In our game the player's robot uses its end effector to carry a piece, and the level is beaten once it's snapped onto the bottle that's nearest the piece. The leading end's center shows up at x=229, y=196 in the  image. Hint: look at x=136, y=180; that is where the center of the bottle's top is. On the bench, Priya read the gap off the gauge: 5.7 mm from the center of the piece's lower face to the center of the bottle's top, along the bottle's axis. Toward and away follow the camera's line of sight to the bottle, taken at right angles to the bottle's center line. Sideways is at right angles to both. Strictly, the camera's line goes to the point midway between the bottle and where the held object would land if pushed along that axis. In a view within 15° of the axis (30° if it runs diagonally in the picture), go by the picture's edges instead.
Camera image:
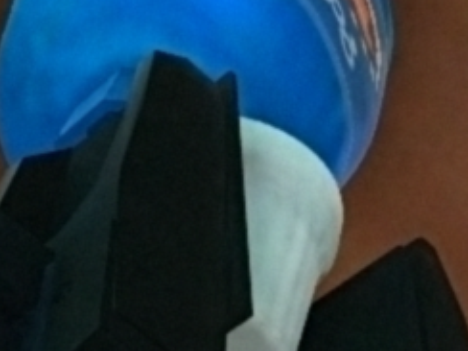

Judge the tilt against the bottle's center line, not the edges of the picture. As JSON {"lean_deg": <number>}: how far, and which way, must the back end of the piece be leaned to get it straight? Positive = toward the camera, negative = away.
{"lean_deg": 23.7}
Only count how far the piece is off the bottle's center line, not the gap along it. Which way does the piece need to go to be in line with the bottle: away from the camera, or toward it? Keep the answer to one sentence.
It needs to go away from the camera.
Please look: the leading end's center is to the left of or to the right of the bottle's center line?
right
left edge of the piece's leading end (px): x=118, y=160
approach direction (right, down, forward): [0.08, -0.34, 0.94]
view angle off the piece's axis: 46.0 deg
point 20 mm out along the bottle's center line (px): x=105, y=248
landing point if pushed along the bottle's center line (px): x=234, y=178
